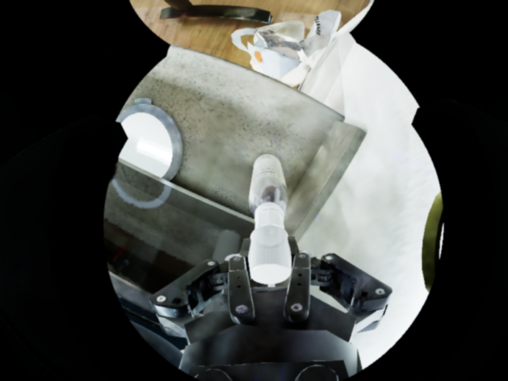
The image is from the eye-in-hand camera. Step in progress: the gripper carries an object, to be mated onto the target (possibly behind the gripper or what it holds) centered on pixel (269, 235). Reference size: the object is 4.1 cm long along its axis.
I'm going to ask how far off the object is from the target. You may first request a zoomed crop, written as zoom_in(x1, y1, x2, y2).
zoom_in(230, 180, 330, 280)
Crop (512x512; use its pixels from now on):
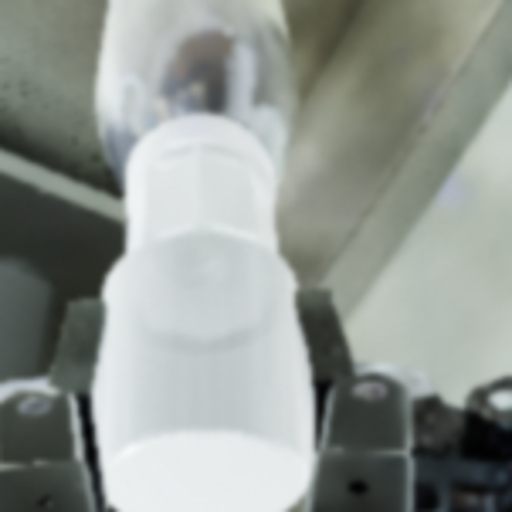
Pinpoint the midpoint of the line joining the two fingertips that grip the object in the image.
(202, 345)
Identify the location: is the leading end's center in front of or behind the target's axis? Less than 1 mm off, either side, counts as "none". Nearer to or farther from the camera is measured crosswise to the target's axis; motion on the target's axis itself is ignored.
in front
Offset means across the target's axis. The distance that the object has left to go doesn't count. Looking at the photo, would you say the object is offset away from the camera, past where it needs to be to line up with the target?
No
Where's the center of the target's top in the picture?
(202, 283)
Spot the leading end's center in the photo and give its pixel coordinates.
(200, 298)
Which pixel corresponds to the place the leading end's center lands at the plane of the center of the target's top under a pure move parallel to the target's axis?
(199, 277)
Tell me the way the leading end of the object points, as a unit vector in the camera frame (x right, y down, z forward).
[0.03, -0.57, 0.82]
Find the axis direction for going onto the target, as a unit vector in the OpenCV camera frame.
[0.05, -0.42, 0.90]
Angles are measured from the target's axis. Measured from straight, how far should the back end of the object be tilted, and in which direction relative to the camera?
10°, toward the camera
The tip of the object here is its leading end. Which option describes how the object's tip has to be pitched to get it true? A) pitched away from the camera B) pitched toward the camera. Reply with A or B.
A
